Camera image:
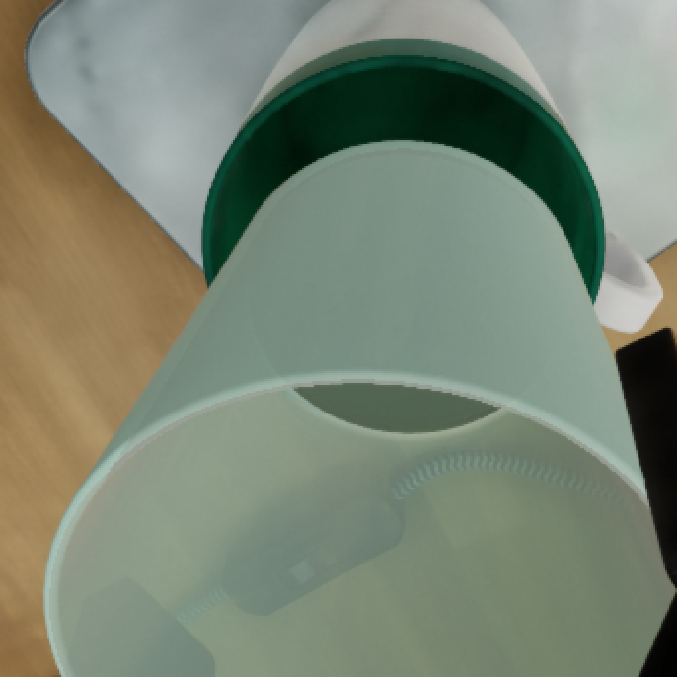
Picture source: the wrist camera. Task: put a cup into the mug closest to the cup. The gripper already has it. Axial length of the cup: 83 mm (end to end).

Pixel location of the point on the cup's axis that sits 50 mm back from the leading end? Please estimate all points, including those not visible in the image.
(389, 476)

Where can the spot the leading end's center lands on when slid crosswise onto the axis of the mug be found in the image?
(403, 297)

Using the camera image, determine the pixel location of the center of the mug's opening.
(404, 258)

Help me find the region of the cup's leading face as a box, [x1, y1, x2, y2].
[237, 138, 576, 433]

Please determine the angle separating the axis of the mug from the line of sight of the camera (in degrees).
23.3°

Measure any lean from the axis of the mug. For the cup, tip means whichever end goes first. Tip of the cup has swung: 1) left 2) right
2

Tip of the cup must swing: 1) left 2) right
1

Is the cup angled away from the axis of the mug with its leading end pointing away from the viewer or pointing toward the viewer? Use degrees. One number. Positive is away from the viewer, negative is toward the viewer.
-4.6

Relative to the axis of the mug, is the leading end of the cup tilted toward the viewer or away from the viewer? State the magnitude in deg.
toward, 4.6°

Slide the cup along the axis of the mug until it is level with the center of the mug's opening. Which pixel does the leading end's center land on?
(406, 258)

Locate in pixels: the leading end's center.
(406, 296)

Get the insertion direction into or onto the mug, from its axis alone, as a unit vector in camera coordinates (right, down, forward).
[-0.01, -0.47, 0.88]

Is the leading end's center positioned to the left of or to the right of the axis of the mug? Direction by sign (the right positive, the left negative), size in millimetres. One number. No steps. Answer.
0.5
